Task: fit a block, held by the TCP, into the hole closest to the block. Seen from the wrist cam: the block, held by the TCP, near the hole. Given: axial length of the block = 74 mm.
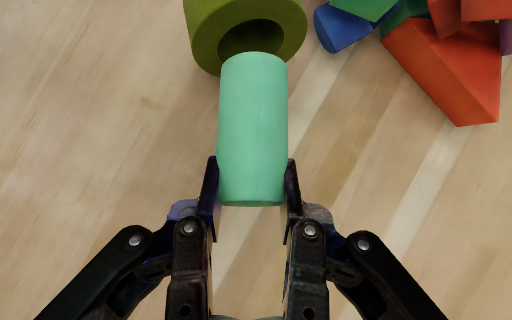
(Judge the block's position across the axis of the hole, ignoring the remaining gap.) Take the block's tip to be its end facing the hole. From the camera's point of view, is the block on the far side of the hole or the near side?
The near side
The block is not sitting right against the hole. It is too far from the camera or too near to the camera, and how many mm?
Too near to the camera, by 3 mm.
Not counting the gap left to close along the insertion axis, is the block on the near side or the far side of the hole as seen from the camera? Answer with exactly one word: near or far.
near
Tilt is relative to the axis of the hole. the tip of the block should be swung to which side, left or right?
left
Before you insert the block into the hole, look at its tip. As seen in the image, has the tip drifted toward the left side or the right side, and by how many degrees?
The right side, 14 degrees
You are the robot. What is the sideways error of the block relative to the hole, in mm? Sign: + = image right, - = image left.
-2 mm
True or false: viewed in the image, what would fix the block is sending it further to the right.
True
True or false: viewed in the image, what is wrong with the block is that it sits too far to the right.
False
